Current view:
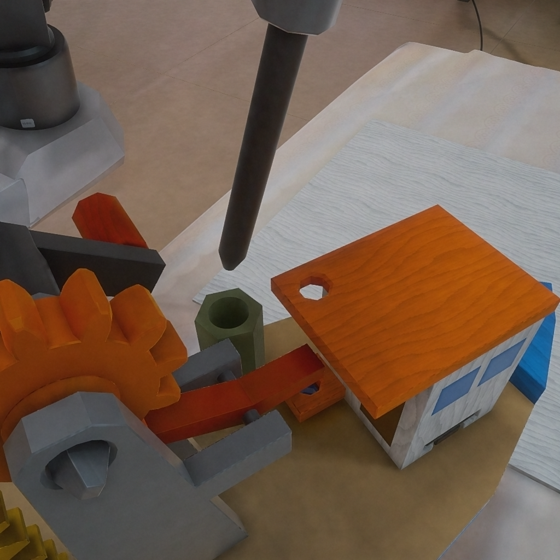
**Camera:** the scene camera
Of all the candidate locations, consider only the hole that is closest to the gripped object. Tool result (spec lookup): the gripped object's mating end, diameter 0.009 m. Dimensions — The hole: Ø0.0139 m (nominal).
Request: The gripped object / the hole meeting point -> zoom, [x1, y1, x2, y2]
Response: [130, 170, 320, 360]
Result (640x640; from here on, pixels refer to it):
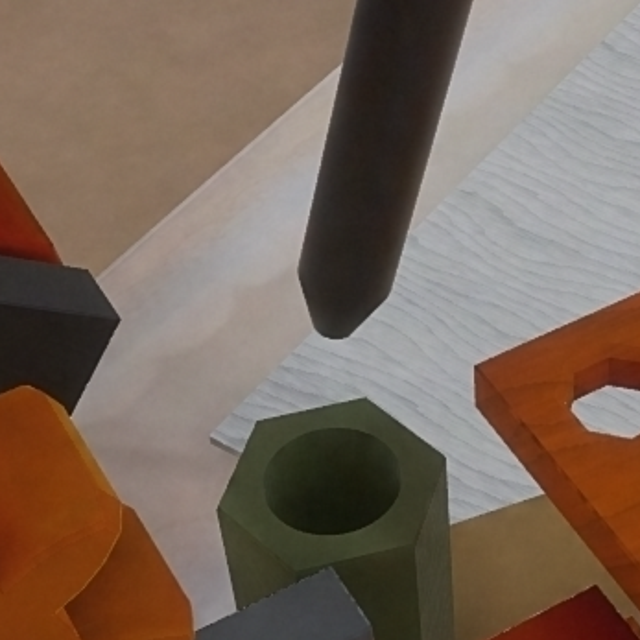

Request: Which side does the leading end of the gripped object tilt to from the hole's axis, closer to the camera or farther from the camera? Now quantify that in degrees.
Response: 4° farther

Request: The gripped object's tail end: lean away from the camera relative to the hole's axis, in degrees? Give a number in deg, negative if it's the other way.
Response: -4

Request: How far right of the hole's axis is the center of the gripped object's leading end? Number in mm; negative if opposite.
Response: +1.8

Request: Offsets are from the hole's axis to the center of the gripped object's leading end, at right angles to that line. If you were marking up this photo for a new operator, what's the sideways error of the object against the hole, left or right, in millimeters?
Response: Right, 1.8 mm

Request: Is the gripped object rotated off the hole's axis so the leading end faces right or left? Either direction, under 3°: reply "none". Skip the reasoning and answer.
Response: Left

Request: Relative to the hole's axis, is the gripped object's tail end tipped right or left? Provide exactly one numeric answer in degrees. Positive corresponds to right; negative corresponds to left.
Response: +14

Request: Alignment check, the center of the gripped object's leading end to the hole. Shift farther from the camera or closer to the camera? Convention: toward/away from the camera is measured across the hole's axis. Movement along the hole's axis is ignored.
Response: Closer

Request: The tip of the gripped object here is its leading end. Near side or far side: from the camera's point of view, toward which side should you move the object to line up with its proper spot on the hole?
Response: Near side

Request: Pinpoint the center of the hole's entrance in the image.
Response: (332, 480)

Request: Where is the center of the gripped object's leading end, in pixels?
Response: (333, 325)

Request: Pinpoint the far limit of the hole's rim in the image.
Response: (326, 428)

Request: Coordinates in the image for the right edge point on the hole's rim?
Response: (401, 471)

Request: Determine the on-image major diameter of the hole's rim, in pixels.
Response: 140

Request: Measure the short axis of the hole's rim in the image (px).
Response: 107

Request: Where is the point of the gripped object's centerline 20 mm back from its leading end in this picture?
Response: (370, 175)

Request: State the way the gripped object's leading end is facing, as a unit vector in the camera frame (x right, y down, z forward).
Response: [-0.24, 0.64, 0.73]

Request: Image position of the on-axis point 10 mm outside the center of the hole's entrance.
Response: (324, 413)

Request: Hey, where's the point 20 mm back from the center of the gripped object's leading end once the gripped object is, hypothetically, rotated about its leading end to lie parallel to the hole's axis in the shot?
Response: (315, 165)

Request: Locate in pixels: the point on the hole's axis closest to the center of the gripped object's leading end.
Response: (319, 378)

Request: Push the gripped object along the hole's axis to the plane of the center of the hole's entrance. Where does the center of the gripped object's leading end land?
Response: (344, 427)
